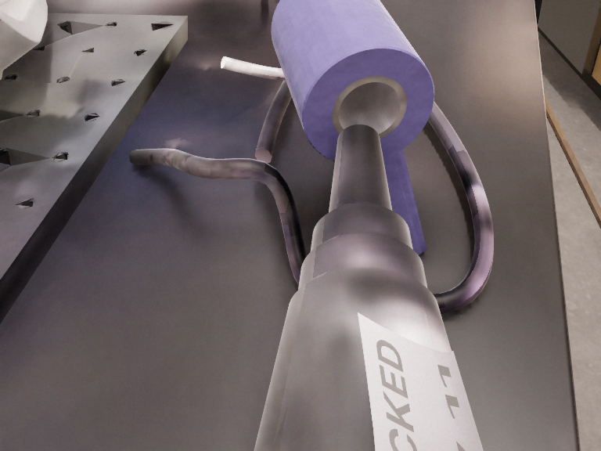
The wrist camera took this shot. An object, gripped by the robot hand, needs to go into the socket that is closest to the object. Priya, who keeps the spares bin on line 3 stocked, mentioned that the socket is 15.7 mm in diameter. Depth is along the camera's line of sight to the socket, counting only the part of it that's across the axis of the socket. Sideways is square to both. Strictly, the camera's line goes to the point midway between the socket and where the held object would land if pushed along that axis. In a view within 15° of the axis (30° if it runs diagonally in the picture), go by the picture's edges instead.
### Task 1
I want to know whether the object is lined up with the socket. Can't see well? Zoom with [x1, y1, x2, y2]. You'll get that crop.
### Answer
[190, 0, 520, 330]
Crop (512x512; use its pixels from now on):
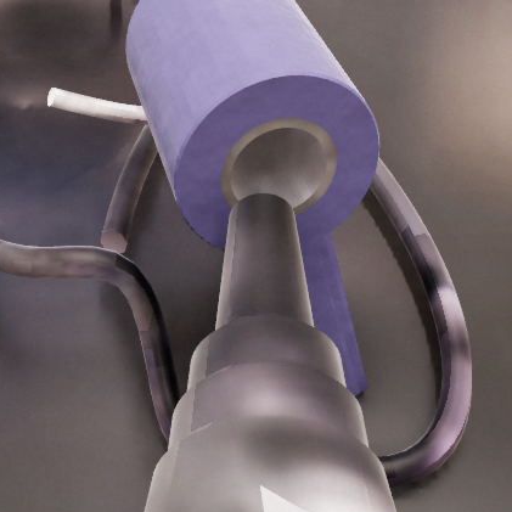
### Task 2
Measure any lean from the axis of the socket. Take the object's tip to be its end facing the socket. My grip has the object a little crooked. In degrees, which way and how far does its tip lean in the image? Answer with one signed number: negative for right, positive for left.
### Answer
-15°
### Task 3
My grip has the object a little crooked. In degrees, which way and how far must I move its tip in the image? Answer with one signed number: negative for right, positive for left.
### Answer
15°
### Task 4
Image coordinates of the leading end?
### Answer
(261,218)
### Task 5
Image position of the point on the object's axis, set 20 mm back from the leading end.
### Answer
(264,315)
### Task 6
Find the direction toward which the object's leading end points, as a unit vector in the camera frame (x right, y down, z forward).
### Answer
[0.04, -0.77, 0.64]
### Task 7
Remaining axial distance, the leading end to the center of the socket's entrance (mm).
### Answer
8.7 mm
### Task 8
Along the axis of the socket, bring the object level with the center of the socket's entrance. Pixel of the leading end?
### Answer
(247,186)
